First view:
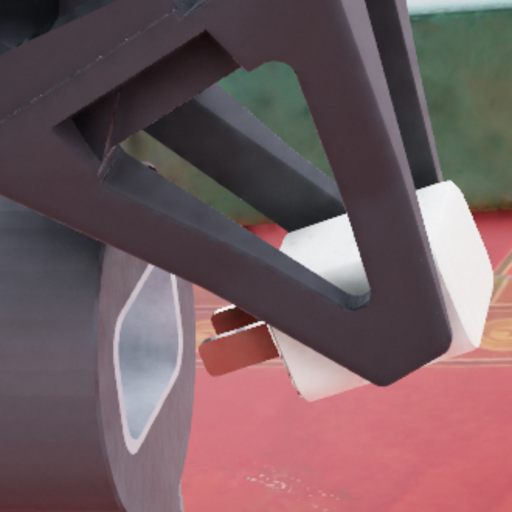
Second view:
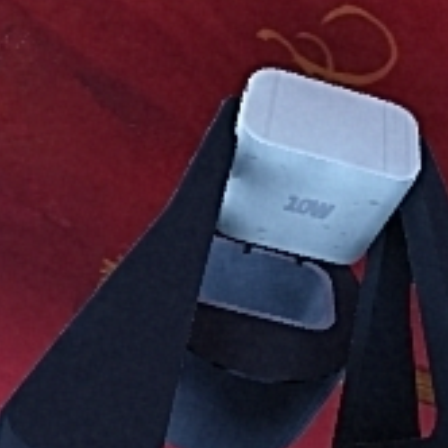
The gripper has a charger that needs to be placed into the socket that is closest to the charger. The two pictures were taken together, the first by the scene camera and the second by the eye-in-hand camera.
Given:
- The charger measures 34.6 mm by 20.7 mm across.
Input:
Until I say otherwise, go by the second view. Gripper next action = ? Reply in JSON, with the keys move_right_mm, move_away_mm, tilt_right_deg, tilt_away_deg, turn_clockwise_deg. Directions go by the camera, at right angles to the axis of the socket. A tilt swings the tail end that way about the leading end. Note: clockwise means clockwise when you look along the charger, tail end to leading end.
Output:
{"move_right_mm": -0.1, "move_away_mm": 0.2, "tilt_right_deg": 0, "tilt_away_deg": 17, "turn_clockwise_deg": -2}
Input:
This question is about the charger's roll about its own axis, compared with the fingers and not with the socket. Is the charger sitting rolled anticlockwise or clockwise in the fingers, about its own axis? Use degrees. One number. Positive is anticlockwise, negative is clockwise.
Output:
-1
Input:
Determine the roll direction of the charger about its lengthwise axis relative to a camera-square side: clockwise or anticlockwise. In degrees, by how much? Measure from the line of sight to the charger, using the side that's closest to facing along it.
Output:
Anticlockwise, 14 degrees
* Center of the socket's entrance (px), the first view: (149, 346)
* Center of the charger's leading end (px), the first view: (210, 345)
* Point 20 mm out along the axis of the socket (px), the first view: (264, 346)
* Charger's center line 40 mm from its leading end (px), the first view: (431, 273)
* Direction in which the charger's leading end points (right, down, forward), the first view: [-0.90, 0.31, 0.30]
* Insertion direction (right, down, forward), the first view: [-0.96, 0.02, 0.27]
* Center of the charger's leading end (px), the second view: (273, 250)
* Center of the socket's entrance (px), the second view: (258, 280)
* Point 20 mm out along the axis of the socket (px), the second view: (286, 221)
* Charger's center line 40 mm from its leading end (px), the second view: (325, 141)
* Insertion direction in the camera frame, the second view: [-0.37, 0.77, 0.52]
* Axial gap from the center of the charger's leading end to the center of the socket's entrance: 10.6 mm
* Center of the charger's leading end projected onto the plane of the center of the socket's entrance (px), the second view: (259, 281)
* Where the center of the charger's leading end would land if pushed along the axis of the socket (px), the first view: (149, 345)
